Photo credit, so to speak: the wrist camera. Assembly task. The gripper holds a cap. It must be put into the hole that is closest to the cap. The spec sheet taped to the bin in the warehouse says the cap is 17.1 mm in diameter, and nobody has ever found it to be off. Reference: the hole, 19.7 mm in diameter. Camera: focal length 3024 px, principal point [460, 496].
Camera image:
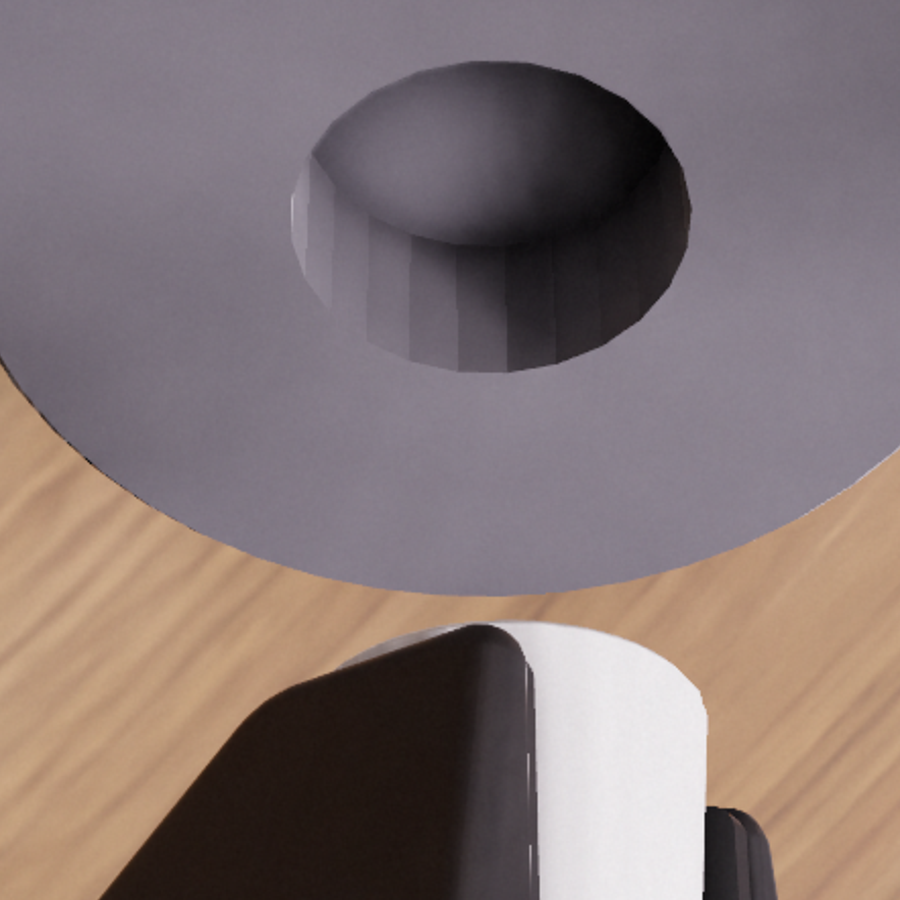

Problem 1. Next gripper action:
Swing the cap's tail end 13 degrees toward the viewer, pivoting on its leading end. Shift the cap 1.6 mm toward the viewer. Then slide it straight in.
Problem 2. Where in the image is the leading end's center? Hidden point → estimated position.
[503, 715]
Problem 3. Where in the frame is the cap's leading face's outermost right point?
[706, 712]
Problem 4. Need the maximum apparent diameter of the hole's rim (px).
402
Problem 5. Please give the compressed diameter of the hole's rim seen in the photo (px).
311
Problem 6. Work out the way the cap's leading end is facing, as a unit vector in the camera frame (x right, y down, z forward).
[-0.01, -0.84, 0.54]
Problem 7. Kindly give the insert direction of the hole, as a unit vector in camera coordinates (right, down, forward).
[-0.01, -0.70, 0.72]
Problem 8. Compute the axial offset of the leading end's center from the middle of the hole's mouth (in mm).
31.0
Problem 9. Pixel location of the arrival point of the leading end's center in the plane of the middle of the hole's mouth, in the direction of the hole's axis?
[492, 249]
